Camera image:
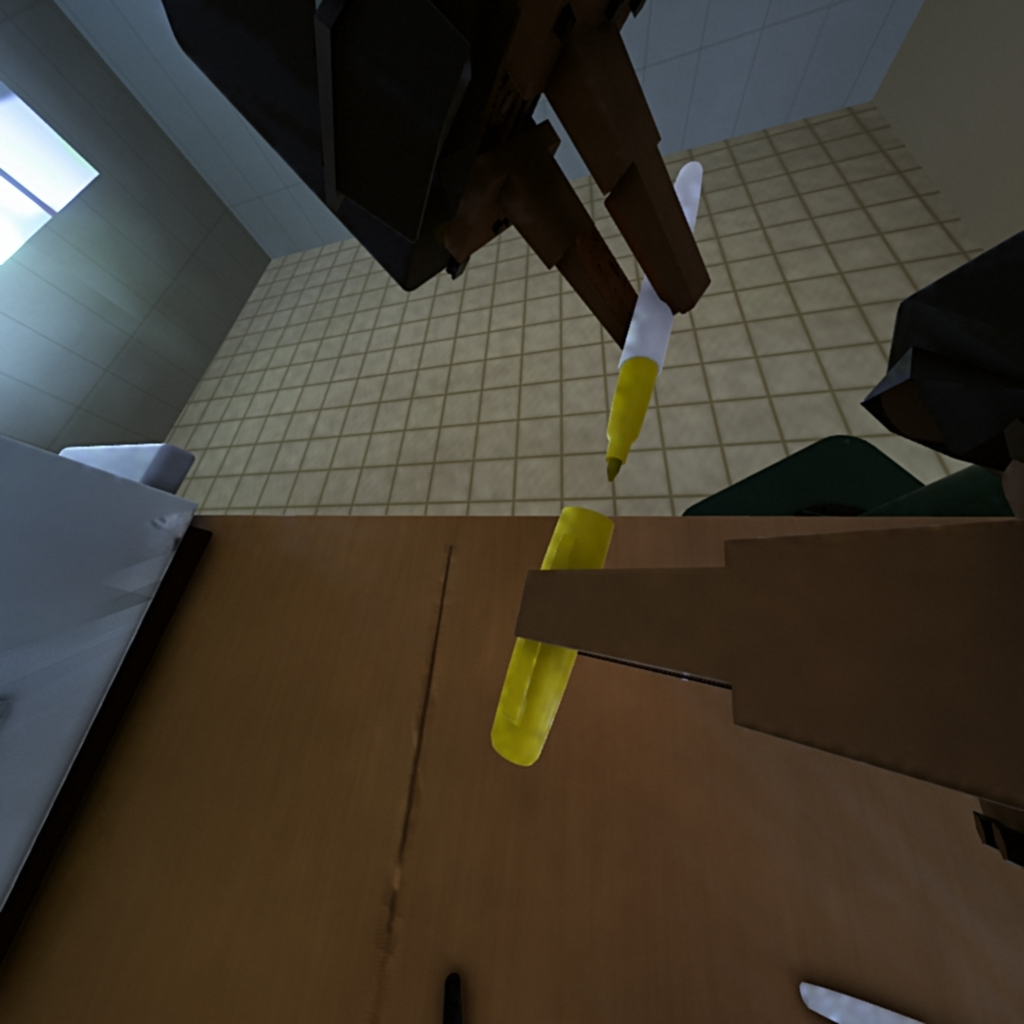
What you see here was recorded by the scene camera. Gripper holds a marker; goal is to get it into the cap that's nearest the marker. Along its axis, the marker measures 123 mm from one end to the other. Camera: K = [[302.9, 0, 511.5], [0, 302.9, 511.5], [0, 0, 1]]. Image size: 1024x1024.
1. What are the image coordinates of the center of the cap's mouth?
(587, 518)
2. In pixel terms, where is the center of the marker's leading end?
(610, 481)
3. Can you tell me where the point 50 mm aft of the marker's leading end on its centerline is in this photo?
(648, 333)
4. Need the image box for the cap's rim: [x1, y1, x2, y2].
[565, 508, 610, 528]
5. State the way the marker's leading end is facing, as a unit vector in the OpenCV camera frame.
[-0.31, 0.92, -0.23]
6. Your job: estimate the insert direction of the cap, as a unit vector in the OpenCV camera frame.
[-0.36, 0.90, -0.26]
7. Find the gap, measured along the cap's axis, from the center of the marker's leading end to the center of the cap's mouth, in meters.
0.012 m
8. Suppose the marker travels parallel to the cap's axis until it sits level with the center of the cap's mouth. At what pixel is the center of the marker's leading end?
(596, 523)
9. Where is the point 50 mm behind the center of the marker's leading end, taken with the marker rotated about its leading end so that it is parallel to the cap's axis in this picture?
(654, 339)
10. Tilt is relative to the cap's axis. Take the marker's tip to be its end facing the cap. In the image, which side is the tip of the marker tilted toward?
Right
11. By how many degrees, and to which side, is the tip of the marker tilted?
2° to the right
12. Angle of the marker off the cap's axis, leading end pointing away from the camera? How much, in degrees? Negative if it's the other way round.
2
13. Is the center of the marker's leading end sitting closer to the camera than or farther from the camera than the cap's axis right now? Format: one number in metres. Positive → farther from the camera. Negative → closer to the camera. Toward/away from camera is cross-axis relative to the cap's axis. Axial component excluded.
0.002
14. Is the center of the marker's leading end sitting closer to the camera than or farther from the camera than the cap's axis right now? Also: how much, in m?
farther, 0.002 m
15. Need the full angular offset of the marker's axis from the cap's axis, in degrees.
3 degrees
